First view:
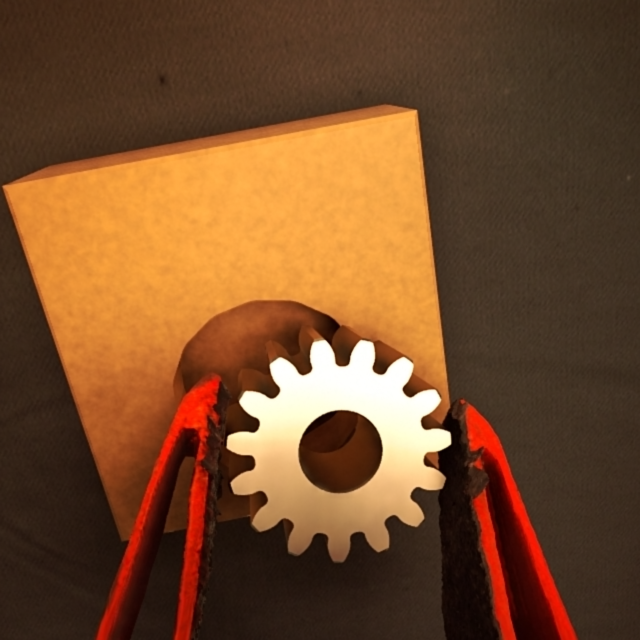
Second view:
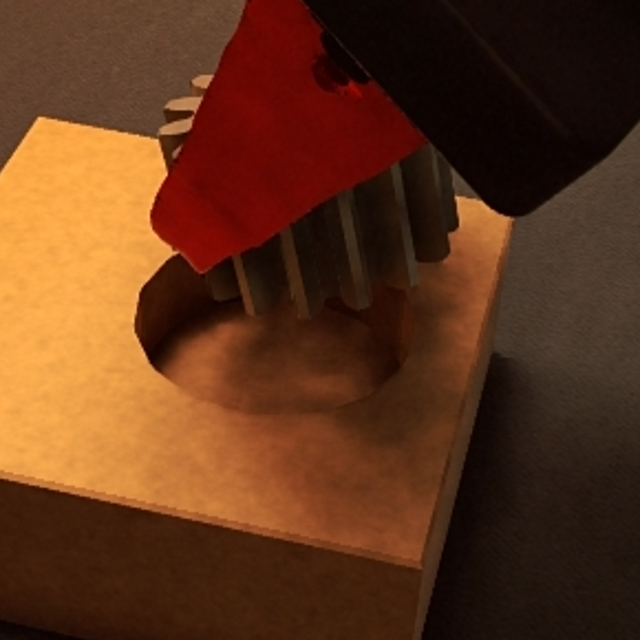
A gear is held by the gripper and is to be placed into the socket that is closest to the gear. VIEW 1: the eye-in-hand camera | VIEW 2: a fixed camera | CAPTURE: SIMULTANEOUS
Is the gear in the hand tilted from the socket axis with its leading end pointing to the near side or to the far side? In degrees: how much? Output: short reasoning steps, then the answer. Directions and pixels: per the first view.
Leading end at (323, 419)
20 mm back along its center line: (336, 443)
If it were straight, that would be at (334, 468)
The difference has a component of 22.3 px to the near side
At about 4.51 px/mm, that's 22.3 / 4.51 = 4.9 mm
Its tail end leans asin(4.9 / 20) = 14° that way, so its leading end points to the far side
Answer: 14° to the far side

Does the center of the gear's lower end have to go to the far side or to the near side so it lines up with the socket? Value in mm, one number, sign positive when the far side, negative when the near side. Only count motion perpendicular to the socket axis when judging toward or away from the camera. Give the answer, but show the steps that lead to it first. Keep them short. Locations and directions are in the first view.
The first view: leading end at (323, 419), socket at (271, 391)
The second view: leading end at (326, 243), socket at (275, 316)
Let g be the gap along the axis, d the offset away from the first view's camera, and s the offset to the right in the first view
s ≈ 10.7 mm
In the first view it looks 6.9 mm out along the axis: 0.44 g + 0.9 d - 0.07 s = 6.9
In the second view it looks 11.9 mm out along the axis: 0.75 g - 0.19 d + 0.63 s = 11.9
Solving: g = 8.0 mm, d = 4.6 mm
Answer: -4.6

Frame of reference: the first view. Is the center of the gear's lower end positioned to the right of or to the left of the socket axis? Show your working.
Leading end at (323, 419), socket at (271, 391)
Gap along the axis ≈ 8.1 mm
Pushed straight in, it lands at (320, 402)
Its miss has a component of 46.5 px right
Scale that way ≈ 4.34 px/mm
Offset = 46.5 / 4.34 = 10.7 mm
Answer: right
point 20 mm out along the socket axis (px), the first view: (274, 434)
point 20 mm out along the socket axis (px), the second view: (279, 215)
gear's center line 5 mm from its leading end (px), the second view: (320, 216)
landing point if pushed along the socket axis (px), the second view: (323, 282)

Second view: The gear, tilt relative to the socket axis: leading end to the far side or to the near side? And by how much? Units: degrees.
7° to the near side

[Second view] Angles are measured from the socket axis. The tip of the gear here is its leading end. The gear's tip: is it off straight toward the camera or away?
Toward, by 7°.
